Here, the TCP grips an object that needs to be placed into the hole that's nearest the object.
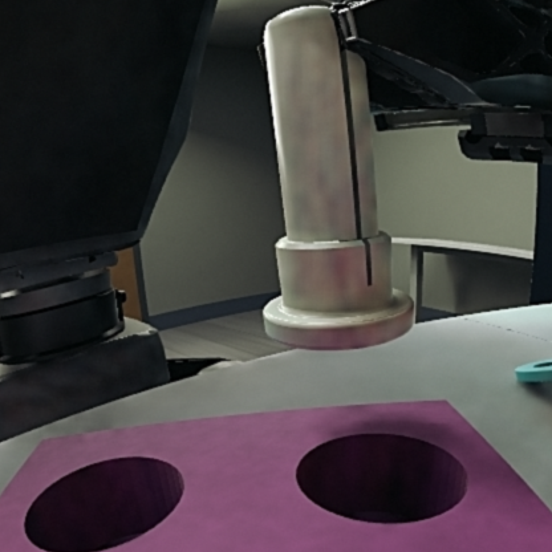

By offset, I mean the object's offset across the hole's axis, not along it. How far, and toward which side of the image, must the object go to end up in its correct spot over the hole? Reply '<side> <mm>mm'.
right 8.2mm
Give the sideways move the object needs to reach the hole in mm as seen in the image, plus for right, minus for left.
+8.2 mm
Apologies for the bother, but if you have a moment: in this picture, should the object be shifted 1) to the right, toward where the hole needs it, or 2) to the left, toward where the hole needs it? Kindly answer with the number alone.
1
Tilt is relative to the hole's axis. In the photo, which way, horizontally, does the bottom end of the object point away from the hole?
Right
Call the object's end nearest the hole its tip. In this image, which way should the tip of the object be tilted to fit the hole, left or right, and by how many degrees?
Left, 2.9 degrees
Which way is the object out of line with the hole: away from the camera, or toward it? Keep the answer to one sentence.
It is out of line away from the camera.
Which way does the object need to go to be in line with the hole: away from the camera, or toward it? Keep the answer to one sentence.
It needs to go toward the camera.
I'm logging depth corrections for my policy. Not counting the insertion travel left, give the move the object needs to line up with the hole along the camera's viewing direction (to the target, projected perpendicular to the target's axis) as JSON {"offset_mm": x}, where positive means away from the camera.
{"offset_mm": -14.2}
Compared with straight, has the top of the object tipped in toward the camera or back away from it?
It has tipped 6.7 degrees in toward the camera.
